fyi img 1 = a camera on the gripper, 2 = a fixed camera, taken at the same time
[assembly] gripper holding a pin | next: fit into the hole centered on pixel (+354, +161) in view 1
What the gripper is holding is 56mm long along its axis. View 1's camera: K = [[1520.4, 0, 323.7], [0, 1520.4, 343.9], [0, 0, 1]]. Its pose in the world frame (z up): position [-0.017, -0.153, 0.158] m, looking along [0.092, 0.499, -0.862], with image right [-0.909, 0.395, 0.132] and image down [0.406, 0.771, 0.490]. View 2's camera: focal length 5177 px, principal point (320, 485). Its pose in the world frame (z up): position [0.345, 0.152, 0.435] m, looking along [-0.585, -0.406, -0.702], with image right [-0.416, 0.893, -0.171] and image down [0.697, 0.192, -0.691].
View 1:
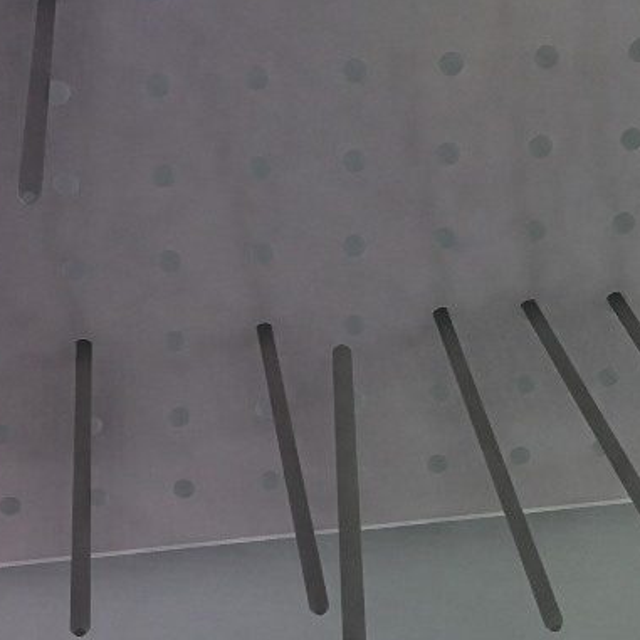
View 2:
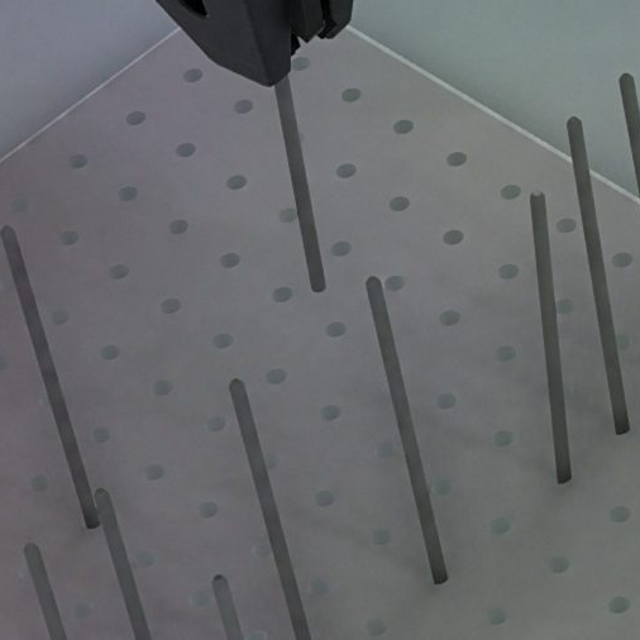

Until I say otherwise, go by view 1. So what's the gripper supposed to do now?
Swing the pin's back end 10° to the right and 11° nearer to the camera, pivoting on its leading end. Shift the pin 0.007 m to the right and 0.001 m nearer to the camera. Then push it straight in.
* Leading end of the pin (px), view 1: (341, 347)
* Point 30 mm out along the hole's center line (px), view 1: (405, 294)
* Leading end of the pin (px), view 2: (319, 289)
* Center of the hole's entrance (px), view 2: (385, 449)
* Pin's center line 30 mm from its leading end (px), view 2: (291, 136)
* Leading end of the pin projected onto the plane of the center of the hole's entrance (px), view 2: (367, 491)
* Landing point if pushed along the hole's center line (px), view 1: (297, 194)
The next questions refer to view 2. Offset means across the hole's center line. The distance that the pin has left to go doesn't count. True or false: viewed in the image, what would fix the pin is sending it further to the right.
True
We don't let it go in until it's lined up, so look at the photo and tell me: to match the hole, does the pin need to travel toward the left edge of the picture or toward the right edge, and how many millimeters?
Toward the right edge, 3 mm
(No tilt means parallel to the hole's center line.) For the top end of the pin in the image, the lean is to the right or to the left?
right
